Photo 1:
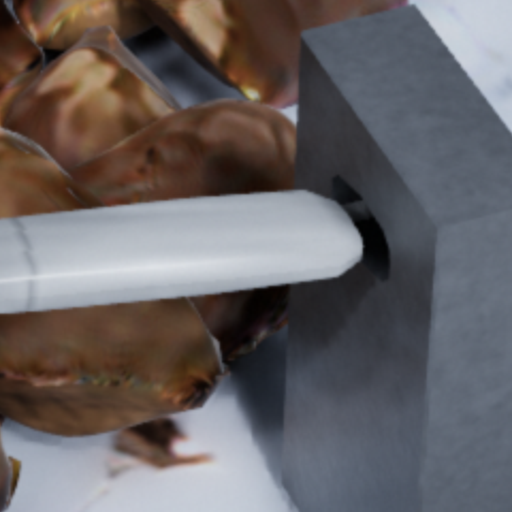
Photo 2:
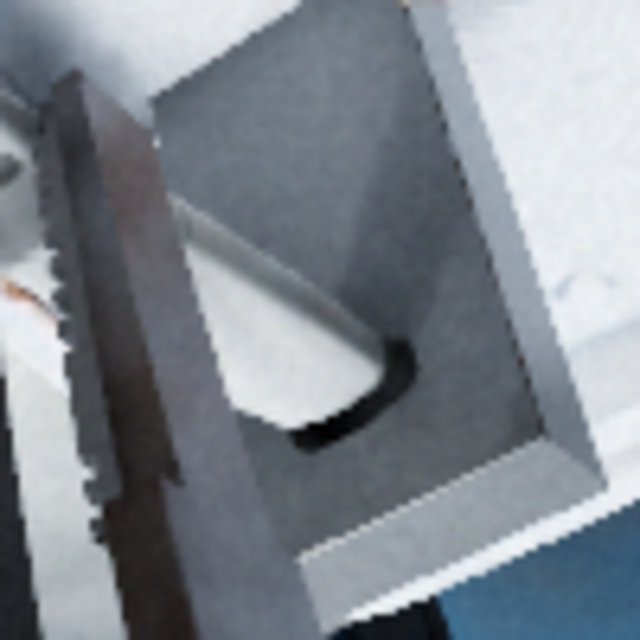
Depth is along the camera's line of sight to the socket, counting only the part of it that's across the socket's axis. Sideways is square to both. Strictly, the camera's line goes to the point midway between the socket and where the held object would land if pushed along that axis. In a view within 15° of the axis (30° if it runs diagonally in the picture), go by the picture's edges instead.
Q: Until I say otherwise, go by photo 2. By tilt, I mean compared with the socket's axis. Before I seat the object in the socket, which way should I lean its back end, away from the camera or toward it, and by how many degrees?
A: Away from the camera, by 9 degrees.
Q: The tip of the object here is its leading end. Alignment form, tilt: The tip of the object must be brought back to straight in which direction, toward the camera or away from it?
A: The tip must be brought back 9° toward the camera.
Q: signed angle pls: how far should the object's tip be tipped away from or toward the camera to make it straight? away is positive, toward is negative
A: -9°
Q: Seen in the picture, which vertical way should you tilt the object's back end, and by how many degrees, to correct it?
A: Up, 2°
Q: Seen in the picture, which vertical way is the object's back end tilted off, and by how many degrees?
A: Down, 2°
